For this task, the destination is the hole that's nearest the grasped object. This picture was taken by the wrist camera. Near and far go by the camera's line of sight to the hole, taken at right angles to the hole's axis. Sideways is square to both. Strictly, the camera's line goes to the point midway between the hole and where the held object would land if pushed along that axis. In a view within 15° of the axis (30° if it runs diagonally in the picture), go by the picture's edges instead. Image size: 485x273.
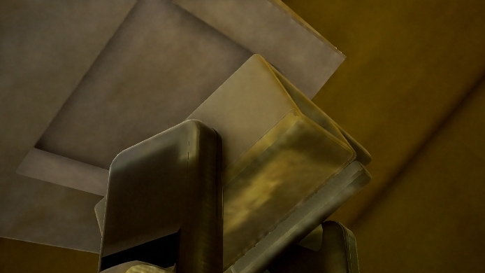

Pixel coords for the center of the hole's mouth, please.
(162, 118)
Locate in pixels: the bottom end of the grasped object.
(240, 175)
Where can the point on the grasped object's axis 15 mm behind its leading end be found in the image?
(267, 227)
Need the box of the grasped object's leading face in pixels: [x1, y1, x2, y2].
[91, 49, 366, 268]
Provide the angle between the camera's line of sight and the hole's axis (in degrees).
44.6 degrees
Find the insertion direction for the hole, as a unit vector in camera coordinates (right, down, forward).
[-0.52, -0.60, 0.60]
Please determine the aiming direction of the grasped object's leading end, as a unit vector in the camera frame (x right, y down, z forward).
[-0.38, -0.63, 0.67]
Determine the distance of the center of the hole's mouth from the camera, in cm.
13.4 cm
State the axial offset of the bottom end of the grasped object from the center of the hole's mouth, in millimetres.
18.1 mm
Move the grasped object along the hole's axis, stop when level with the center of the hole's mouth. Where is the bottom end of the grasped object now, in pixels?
(199, 124)
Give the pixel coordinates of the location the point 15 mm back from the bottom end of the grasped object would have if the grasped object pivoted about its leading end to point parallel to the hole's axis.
(278, 224)
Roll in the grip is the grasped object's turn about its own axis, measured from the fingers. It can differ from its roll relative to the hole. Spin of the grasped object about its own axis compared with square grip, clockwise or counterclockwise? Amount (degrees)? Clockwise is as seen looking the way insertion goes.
counterclockwise, 1.1 degrees
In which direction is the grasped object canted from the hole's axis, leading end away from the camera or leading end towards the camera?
away
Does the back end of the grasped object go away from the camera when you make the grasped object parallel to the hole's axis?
yes
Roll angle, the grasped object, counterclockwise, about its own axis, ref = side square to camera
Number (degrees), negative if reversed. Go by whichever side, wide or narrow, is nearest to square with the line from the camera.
21.0
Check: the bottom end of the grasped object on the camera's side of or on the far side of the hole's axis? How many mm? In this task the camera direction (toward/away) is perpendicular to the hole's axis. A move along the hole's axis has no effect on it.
far side, 8.5 mm
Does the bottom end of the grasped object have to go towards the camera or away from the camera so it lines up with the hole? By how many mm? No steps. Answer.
towards, 8.5 mm
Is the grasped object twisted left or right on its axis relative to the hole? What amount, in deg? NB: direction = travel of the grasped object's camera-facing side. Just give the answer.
right, 5.8 degrees
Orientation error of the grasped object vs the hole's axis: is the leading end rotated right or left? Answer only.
right
